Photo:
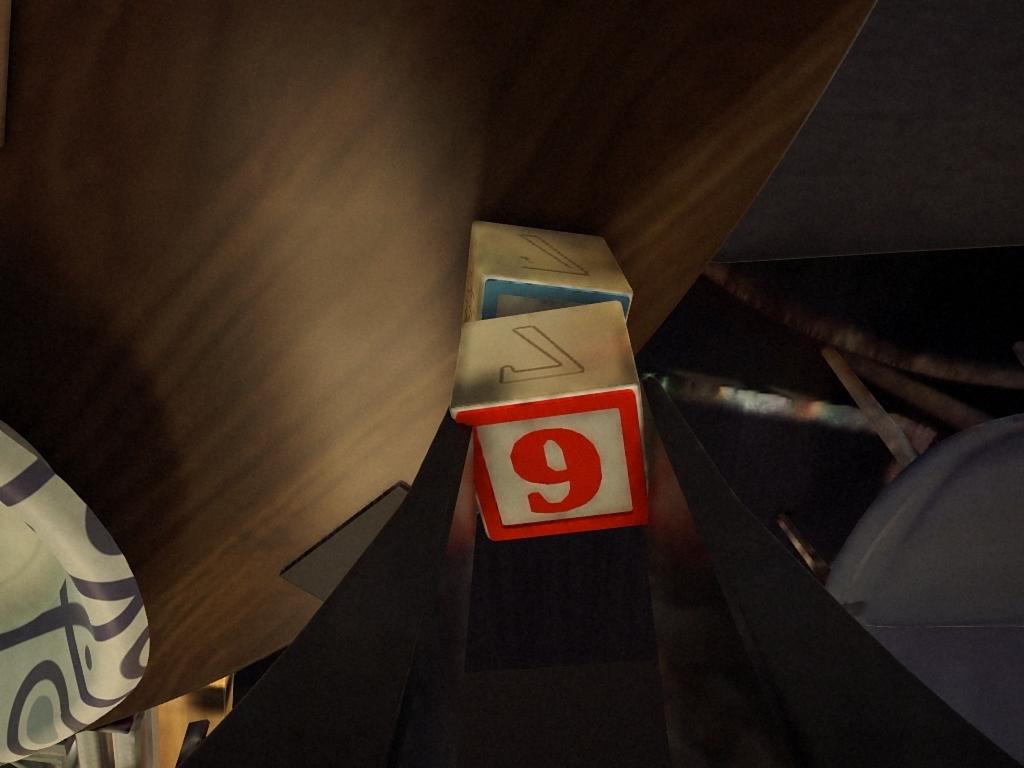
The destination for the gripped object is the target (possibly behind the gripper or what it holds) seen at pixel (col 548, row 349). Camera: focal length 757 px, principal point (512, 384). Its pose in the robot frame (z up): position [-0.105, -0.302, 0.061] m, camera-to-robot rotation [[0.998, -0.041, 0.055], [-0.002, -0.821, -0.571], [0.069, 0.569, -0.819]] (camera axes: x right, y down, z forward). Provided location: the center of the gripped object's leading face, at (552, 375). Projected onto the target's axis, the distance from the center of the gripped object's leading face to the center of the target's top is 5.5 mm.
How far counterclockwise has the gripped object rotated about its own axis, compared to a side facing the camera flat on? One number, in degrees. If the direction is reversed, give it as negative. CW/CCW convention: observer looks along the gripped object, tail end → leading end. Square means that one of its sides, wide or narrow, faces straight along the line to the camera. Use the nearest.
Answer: 7
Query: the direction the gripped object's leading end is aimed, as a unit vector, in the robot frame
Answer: [0.09, 0.00, -1.00]
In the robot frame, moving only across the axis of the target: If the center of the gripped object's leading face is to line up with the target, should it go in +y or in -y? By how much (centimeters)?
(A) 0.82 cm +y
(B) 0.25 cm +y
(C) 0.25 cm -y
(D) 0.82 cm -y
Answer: B
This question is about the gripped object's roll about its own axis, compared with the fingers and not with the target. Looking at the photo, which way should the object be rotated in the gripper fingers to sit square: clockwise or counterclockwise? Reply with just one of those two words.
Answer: clockwise
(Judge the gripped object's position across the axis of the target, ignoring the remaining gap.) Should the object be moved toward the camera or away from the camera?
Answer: toward the camera
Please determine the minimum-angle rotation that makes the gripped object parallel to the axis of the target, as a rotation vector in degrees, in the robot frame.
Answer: [0, 5, 0]
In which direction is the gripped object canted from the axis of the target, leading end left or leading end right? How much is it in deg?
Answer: 5° right
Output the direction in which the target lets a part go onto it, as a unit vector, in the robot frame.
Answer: [0.00, 0.00, -1.00]
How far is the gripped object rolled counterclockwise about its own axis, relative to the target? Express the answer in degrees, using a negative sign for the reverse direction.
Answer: 19
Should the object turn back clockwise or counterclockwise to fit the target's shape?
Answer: clockwise
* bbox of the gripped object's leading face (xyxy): [461, 296, 636, 444]
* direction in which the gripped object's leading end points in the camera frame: [0.02, -0.57, 0.82]
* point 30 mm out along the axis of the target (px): (568, 445)
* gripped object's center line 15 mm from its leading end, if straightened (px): (562, 422)
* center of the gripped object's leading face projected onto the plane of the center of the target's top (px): (549, 360)
